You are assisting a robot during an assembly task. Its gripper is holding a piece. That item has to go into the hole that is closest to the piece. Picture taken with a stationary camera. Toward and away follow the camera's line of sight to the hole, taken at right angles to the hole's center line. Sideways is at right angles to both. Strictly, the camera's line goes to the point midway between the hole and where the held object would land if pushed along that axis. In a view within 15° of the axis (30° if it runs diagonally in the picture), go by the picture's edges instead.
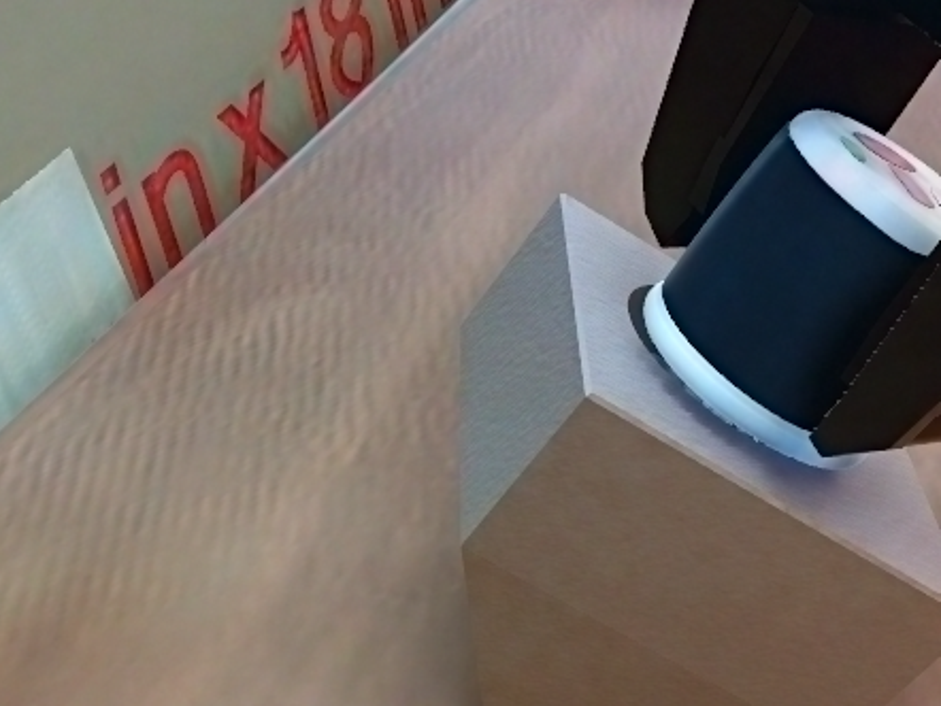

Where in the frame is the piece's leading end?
[746, 380]
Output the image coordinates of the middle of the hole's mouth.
[738, 371]
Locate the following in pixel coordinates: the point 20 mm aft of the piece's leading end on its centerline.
[860, 255]
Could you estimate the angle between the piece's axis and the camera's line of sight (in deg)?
72
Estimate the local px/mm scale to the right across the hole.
8.0
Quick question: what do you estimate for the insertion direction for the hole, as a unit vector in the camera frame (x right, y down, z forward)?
[-0.50, 0.69, 0.53]
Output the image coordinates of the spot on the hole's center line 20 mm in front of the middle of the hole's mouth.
[846, 251]
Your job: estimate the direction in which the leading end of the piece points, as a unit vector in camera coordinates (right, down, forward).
[-0.50, 0.69, 0.52]
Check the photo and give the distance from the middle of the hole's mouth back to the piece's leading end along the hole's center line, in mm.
2.6
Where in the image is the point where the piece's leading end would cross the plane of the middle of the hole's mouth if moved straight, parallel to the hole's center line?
[732, 396]
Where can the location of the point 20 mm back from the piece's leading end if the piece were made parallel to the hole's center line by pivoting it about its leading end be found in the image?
[859, 255]
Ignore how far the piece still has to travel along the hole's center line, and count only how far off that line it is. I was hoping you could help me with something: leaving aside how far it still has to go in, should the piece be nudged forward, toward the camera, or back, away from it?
back
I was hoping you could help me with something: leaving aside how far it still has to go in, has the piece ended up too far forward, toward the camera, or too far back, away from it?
forward
